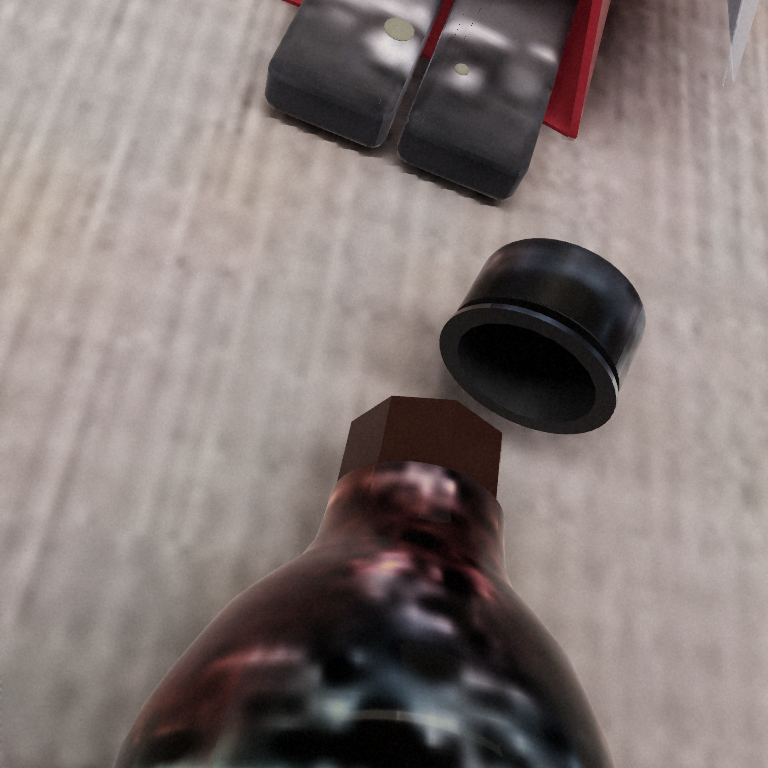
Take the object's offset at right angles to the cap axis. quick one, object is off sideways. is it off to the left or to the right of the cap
to the left

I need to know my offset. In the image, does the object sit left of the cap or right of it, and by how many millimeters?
Left of it, 8 mm

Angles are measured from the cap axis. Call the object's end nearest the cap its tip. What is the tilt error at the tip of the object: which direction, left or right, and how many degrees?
Left, 17°

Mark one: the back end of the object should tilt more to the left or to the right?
left

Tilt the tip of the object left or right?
Right

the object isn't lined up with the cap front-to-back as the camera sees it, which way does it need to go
forward, toward the camera

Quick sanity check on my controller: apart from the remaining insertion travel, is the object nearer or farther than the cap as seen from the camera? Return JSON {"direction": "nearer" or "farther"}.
{"direction": "farther"}

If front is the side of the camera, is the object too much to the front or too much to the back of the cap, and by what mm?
Too much to the back, 3 mm.

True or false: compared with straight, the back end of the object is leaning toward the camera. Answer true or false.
true

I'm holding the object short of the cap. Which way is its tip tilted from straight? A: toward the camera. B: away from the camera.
B

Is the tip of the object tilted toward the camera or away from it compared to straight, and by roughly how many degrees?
Away from the camera, 12°
